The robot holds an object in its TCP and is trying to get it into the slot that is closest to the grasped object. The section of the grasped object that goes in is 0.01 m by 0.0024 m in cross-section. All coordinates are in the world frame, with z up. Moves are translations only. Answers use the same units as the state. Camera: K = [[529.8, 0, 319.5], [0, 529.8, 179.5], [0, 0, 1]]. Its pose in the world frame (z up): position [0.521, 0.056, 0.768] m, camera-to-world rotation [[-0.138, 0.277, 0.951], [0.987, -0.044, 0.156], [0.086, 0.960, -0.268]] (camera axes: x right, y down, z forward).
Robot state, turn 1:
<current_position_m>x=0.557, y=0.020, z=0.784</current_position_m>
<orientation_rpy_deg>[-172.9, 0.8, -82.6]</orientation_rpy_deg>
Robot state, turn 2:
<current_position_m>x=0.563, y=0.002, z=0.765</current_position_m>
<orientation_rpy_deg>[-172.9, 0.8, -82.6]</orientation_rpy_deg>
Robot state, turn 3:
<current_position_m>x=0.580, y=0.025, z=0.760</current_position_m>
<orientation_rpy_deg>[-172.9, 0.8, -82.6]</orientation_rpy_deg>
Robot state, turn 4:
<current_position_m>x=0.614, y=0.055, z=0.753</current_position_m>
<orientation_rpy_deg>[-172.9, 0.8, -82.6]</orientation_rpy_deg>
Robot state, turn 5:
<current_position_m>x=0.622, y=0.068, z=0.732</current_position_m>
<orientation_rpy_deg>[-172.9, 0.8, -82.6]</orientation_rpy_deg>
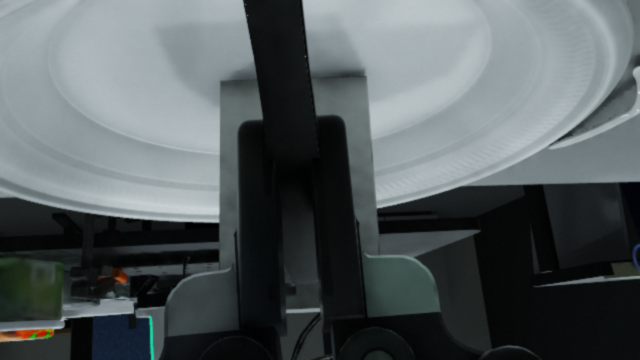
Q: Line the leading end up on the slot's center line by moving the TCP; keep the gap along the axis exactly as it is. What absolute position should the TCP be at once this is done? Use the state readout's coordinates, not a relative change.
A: x=0.623, y=0.059, z=0.732

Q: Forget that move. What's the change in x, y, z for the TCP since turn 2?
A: x=0.059, y=0.066, z=-0.033

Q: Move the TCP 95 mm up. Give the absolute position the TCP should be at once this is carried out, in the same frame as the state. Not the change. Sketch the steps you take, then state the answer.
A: Now at x=0.622, y=0.068, z=0.732
Move by x=0.000, y=0.000, z=0.095
x: 0.622 + 0.000 = 0.622
y: 0.068 + 0.000 = 0.068
z: 0.732 + 0.095 = 0.827
=> x=0.622, y=0.068, z=0.827
